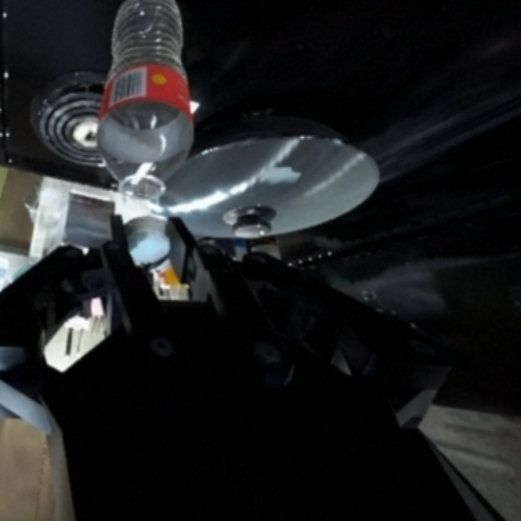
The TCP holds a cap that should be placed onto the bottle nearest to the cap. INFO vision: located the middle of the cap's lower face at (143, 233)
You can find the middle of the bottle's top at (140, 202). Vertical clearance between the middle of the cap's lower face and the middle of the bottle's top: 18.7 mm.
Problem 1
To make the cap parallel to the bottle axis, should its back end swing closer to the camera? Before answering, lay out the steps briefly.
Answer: If it were straight, the cap would be seen about 68° from end-on
It's seen about 47° from end-on
Its back end leans 68 - 47 = 21° closer to the camera, so its leading end points farther from the camera
=> No
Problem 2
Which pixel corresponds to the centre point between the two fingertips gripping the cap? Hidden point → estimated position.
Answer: (142, 230)
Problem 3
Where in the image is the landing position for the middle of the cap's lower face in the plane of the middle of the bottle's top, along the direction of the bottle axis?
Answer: (144, 204)
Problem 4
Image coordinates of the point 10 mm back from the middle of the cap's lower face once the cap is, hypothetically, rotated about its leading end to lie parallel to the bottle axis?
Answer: (143, 249)
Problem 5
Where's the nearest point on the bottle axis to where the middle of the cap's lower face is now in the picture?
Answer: (140, 231)
